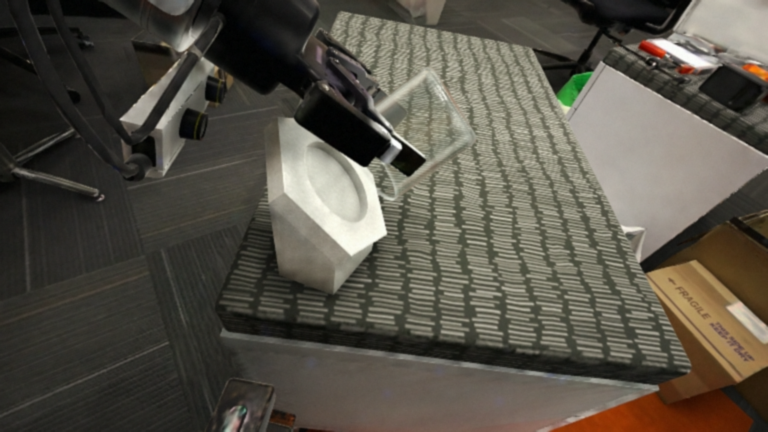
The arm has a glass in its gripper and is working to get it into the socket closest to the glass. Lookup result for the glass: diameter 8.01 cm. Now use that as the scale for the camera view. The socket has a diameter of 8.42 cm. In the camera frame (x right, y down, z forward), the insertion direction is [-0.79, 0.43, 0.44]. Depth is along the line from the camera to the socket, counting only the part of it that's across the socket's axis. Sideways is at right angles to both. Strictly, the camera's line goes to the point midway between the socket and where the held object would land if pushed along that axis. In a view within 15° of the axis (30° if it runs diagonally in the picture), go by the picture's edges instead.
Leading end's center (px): (369, 164)
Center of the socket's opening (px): (338, 181)
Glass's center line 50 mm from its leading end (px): (414, 132)
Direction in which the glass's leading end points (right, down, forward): [-0.79, 0.51, 0.33]
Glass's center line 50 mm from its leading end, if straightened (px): (414, 135)
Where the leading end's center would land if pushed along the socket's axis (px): (345, 179)
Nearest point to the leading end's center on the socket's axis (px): (363, 165)
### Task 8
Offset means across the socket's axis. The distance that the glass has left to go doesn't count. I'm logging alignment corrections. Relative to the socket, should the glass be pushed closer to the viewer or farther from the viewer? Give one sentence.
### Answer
It should be pushed closer to the viewer.
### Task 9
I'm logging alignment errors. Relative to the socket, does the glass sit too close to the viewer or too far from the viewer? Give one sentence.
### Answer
It sits too far from the viewer.
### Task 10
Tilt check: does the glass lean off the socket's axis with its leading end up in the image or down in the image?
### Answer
Down
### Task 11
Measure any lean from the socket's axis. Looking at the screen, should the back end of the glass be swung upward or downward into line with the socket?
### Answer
downward
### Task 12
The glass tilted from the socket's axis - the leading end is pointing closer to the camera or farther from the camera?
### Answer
Closer
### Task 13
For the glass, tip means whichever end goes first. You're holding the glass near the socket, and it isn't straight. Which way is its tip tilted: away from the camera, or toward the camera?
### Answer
toward
